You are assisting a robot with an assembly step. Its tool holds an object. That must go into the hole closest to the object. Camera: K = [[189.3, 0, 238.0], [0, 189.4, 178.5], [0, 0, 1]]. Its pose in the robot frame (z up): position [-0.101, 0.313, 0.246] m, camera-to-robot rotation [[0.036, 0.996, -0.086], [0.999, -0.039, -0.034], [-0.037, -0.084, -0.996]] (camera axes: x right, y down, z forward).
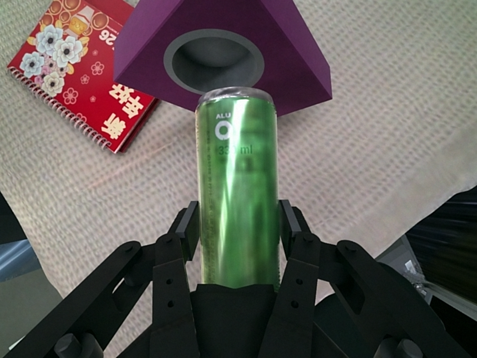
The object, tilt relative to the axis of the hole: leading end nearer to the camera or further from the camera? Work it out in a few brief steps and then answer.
If it were straight, the object would be seen about 63° from end-on
It's seen about 70° from end-on
Its rear end leans 70 - 63 = 7° further from the camera, so its leading end points nearer to the camera
So: Nearer
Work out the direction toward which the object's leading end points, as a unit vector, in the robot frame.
[-0.99, 0.01, 0.12]
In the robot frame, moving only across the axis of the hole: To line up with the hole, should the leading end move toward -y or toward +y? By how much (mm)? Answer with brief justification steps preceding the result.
Move to the right ≈ -13.1 mm, along [0.00, 1.00, -0.09]
Move further from the camera ≈ 0.3 mm, along [0.00, -0.09, -1.00]
y: -13.1 × 1.0 + 0.3 × -0.09 = -13.1 mm
So: 13.1 mm -y
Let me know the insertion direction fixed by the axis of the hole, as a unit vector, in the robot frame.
[-1.00, 0.00, 0.00]
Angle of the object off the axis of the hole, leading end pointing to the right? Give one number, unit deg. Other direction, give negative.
0
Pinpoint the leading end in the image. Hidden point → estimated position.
(235, 102)
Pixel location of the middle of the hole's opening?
(215, 71)
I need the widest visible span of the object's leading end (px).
74
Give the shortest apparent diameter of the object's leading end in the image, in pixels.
28
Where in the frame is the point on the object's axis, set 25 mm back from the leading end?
(236, 138)
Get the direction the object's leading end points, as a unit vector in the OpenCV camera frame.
[-0.03, -1.00, -0.03]
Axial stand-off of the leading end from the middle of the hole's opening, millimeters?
23.1 mm
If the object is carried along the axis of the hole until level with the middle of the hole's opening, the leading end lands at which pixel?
(234, 70)
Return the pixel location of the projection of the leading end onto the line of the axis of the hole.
(216, 102)
